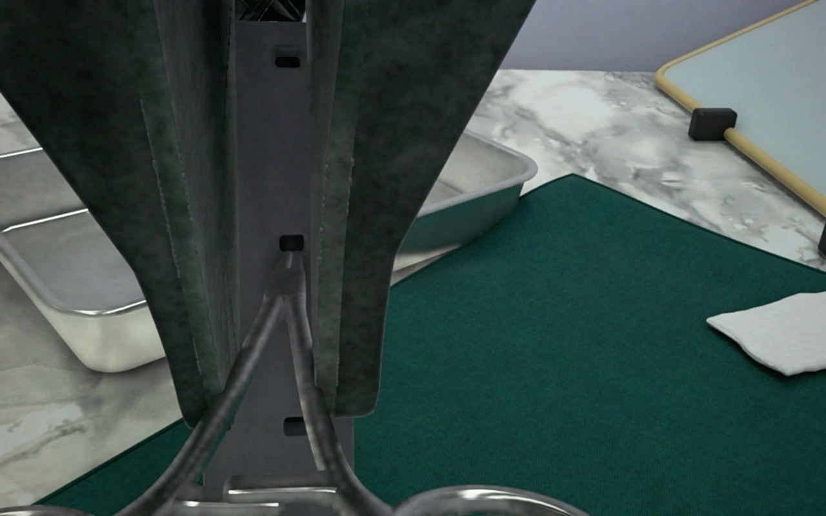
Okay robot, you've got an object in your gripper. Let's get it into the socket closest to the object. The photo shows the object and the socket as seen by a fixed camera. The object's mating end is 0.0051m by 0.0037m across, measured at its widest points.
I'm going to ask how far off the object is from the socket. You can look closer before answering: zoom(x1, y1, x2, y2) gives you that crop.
zoom(230, 220, 330, 320)
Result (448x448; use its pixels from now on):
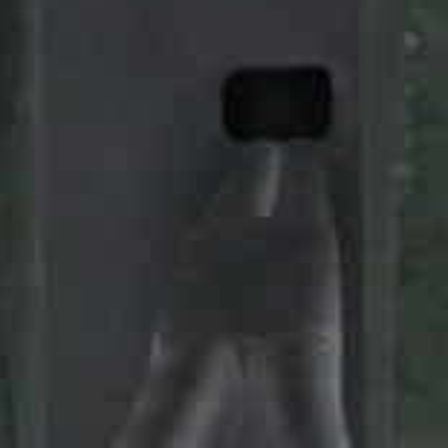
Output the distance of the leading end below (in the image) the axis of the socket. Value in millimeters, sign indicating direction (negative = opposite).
+2.1
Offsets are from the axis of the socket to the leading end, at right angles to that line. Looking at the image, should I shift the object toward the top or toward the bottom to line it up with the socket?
Shift it toward the top of the image.
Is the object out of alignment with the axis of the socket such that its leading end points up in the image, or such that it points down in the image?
up
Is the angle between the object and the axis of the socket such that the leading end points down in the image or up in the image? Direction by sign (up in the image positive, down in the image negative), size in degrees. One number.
+10.1
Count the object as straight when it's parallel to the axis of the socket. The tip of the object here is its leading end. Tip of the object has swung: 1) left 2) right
2
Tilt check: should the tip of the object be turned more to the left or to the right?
left
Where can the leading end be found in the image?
(281, 158)
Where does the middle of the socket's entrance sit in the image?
(279, 110)
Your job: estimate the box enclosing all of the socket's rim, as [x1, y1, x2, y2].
[219, 64, 339, 156]
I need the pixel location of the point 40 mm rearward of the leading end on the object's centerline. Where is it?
(238, 408)
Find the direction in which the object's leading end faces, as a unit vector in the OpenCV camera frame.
[-0.10, -0.24, 0.97]
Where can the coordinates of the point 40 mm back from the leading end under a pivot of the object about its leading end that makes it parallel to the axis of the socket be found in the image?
(296, 223)
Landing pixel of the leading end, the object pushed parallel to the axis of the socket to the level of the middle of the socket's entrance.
(280, 154)
